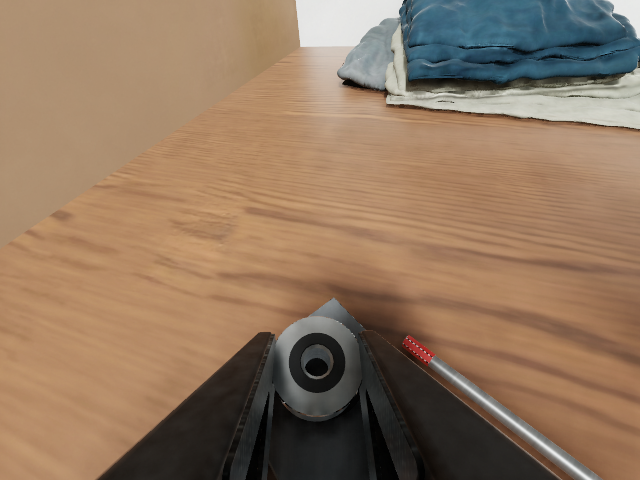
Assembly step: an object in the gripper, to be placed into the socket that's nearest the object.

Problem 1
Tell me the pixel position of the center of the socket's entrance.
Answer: (324, 371)
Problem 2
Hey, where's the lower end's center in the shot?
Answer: (316, 371)
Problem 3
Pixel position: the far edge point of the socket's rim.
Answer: (316, 333)
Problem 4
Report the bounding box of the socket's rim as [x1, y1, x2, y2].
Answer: [283, 332, 366, 419]
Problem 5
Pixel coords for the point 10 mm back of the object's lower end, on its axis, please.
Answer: (316, 364)
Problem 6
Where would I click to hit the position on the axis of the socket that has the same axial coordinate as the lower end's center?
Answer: (323, 365)
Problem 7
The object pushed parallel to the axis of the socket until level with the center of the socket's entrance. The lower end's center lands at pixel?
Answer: (317, 377)
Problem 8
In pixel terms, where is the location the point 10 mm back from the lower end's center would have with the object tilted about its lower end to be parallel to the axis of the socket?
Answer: (314, 361)
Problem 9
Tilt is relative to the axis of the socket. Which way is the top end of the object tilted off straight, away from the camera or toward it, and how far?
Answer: Toward the camera, 6.4 degrees
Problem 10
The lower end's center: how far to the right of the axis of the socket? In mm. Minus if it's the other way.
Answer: -2.9
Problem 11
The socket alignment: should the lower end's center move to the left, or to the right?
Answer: Right
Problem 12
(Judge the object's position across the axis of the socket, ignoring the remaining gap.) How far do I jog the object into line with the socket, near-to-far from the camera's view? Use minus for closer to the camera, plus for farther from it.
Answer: +1.4 mm
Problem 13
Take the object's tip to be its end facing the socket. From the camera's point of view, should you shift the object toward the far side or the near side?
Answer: The far side
